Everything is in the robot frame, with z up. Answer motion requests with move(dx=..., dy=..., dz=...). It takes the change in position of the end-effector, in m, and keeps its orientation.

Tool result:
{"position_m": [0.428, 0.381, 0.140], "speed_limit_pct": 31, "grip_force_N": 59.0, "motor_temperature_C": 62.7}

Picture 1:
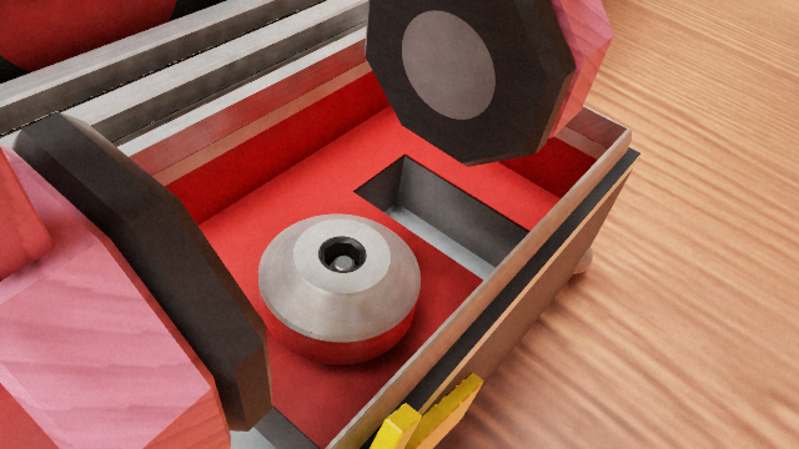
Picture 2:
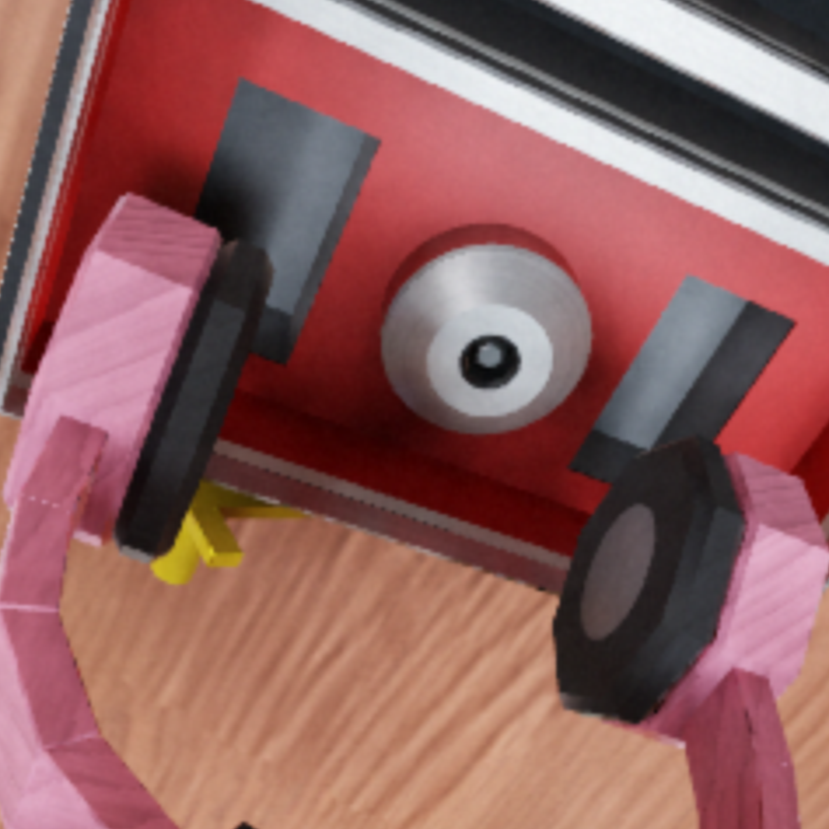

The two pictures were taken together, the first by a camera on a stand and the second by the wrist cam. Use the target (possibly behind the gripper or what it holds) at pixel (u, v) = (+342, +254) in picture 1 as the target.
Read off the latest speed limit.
31%
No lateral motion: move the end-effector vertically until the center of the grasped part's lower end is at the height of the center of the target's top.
move(dx=0.000, dy=0.000, dz=-0.019)
